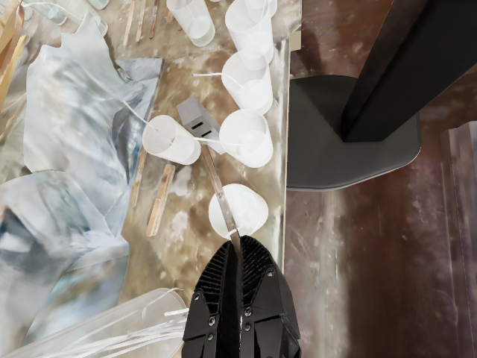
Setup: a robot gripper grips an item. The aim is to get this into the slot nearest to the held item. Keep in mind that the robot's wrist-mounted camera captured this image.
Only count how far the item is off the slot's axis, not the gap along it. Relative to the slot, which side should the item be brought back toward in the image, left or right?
Right
